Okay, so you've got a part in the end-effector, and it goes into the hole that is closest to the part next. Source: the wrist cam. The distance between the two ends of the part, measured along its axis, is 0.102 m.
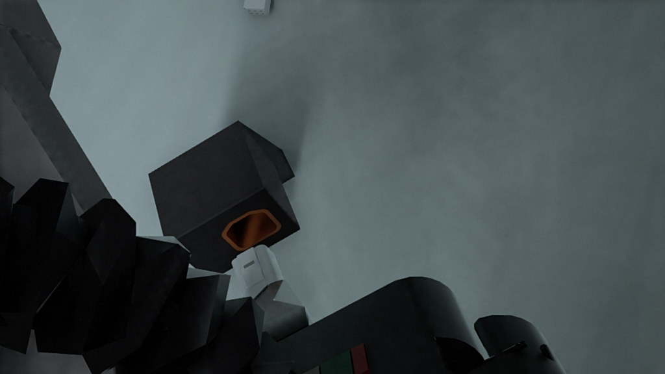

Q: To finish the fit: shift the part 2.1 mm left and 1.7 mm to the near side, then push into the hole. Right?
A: Not yet. That move goes the wrong way. Tilt the part's rear end 3° to the near side, pivoting on its leading end. Move the part 2.1 mm right and 1.7 mm to the near side. Then slide it straight in.
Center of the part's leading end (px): (253, 258)
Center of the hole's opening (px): (251, 230)
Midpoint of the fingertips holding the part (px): (268, 315)
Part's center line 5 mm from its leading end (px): (258, 274)
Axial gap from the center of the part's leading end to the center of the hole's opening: 7.5 mm
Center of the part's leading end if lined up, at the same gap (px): (259, 252)
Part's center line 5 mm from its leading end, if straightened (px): (258, 273)
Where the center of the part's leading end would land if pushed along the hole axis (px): (245, 236)
